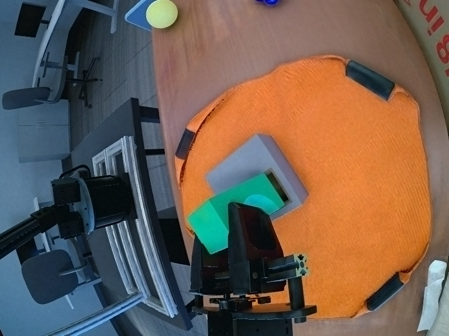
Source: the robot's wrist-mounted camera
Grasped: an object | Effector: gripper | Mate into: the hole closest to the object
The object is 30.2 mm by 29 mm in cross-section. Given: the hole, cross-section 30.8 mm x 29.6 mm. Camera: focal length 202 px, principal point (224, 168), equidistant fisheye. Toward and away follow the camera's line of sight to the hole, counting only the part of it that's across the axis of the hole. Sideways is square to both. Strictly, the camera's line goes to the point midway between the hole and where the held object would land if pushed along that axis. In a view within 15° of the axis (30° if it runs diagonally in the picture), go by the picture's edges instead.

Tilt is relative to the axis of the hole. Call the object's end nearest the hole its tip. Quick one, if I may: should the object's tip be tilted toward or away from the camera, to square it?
Away

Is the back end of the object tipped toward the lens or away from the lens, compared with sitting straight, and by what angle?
Away from the lens, 13°
